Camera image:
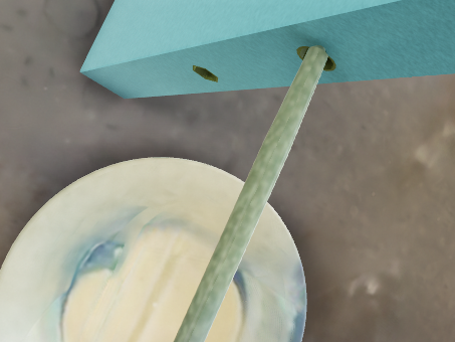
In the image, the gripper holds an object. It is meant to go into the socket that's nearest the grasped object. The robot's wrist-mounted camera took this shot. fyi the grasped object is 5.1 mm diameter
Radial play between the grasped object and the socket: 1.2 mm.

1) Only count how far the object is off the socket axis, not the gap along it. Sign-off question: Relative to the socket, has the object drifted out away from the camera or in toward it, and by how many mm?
In toward the camera, 6 mm
